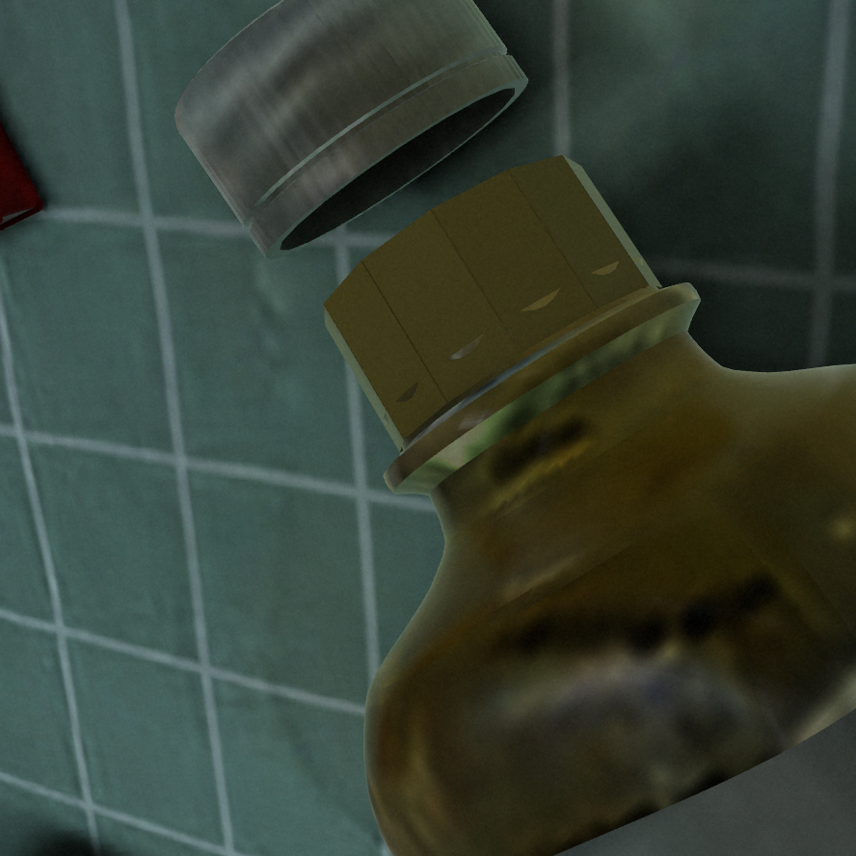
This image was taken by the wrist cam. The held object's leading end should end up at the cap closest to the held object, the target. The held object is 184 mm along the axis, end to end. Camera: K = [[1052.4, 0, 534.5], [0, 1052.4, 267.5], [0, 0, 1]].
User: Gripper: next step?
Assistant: Tilt the held object's back end 3° right and 12° away from the camera, pivoting on its leading end. Shift the held object 13.9 mm away from the camera. Then push it straight in.
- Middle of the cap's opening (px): [399, 170]
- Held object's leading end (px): [454, 245]
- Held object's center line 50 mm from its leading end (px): [687, 619]
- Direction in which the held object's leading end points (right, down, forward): [-0.53, -0.83, 0.19]
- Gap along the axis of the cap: 12.6 mm
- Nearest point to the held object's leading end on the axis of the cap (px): [454, 248]
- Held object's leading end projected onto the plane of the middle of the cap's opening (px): [393, 157]
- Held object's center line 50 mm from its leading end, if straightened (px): [691, 586]
